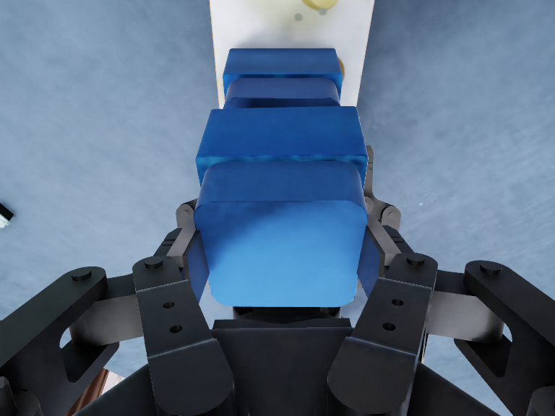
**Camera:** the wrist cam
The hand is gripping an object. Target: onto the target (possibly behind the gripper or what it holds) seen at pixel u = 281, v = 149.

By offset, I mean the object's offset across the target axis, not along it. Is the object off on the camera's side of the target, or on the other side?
the camera's side
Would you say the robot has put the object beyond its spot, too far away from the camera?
No
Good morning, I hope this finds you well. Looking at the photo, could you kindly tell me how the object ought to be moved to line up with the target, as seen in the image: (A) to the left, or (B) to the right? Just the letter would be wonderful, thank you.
A
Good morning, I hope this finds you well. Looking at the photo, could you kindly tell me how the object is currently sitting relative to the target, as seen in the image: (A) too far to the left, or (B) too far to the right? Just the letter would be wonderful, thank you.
B
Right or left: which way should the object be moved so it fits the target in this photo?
left
